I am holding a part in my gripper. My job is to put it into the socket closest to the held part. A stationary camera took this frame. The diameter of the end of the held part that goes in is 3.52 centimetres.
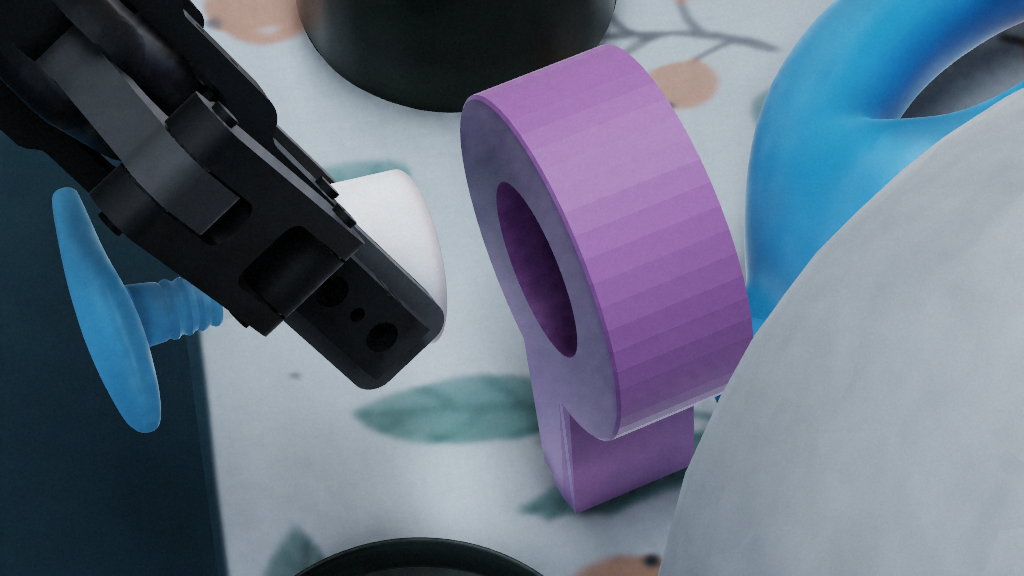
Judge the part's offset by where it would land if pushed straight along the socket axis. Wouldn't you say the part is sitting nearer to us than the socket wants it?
No
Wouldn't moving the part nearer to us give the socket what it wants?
Yes
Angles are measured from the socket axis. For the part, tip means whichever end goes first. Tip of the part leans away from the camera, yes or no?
Yes
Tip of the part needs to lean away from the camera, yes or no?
No
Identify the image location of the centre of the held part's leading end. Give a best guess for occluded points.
(415, 256)
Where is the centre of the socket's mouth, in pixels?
(536, 269)
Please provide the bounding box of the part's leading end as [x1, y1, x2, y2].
[383, 169, 448, 342]
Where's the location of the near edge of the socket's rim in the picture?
(557, 262)
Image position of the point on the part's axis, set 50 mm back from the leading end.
(174, 309)
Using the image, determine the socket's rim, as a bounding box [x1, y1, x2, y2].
[496, 181, 577, 357]
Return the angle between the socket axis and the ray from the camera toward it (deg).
76.8°
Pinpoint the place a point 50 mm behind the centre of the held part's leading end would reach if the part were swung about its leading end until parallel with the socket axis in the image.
(181, 349)
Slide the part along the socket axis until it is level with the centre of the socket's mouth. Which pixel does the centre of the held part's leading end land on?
(511, 217)
